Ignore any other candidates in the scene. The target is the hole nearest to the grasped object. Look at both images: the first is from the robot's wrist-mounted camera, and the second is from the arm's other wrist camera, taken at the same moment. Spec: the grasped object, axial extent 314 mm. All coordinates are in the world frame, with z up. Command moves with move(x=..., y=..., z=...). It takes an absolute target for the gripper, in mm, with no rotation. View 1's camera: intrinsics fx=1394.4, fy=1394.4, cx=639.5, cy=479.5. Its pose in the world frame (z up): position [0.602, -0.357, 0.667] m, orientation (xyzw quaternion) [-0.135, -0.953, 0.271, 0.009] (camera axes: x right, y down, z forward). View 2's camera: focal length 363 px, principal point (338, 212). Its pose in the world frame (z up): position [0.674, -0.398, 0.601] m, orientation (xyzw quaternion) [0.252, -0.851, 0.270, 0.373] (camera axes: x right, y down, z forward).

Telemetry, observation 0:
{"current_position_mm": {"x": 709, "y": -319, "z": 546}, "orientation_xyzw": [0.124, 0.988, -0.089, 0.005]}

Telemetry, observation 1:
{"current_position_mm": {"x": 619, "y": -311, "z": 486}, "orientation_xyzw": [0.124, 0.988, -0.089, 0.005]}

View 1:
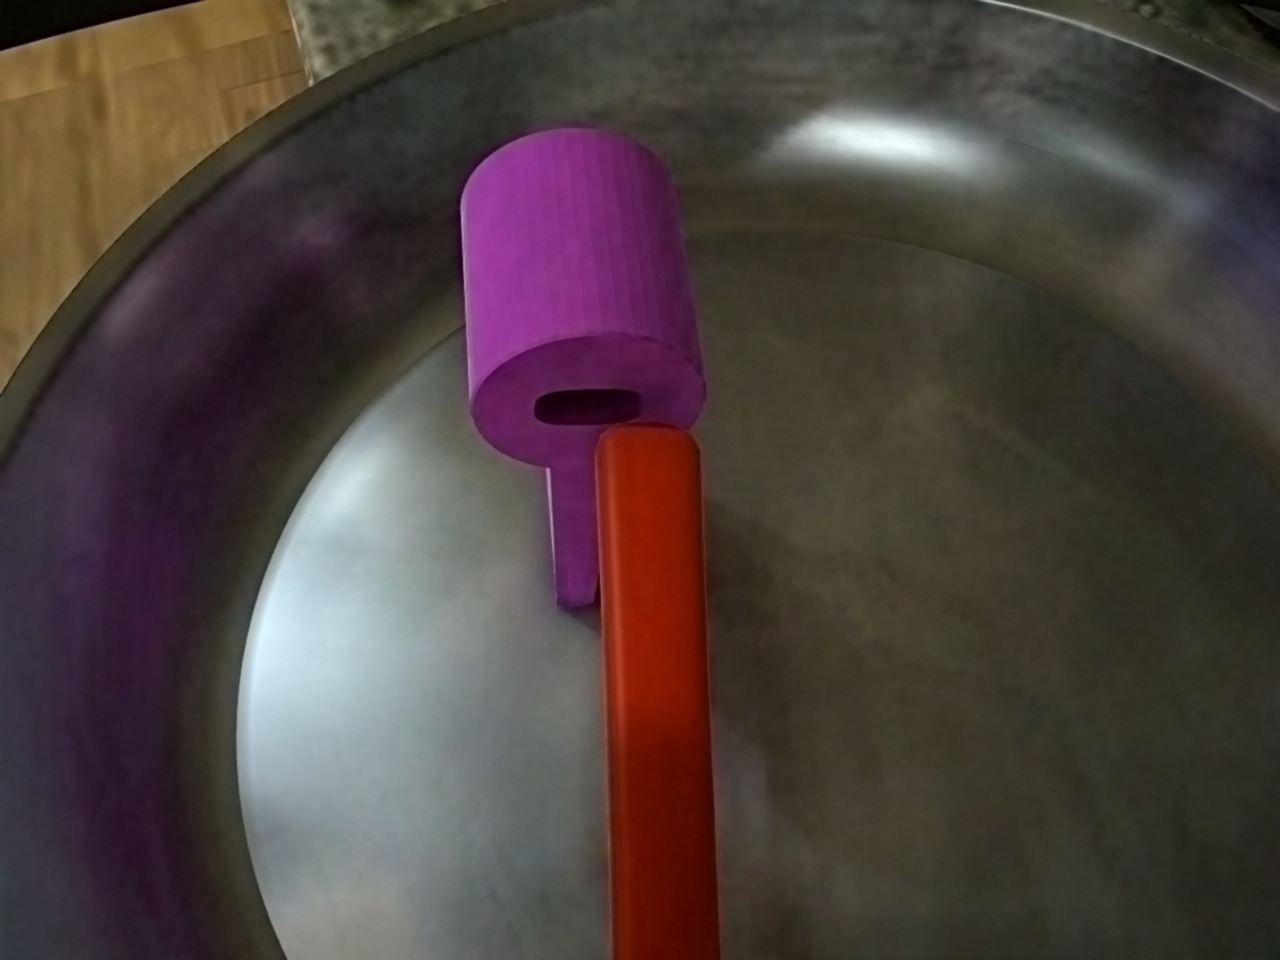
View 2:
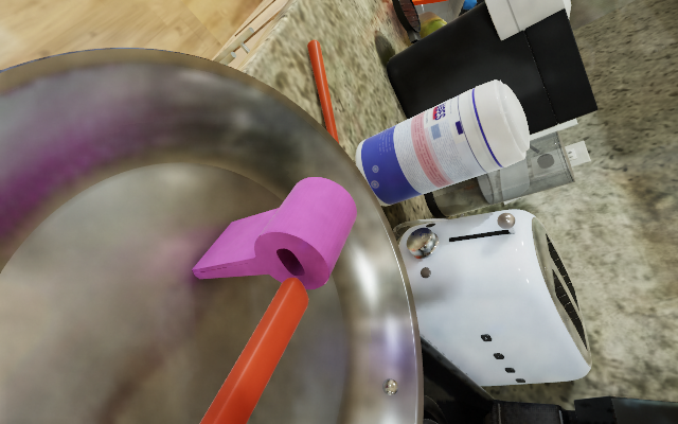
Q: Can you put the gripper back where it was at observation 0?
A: move(x=709, y=-319, z=546)
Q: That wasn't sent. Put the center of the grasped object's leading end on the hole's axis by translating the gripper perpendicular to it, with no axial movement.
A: move(x=628, y=-312, z=483)
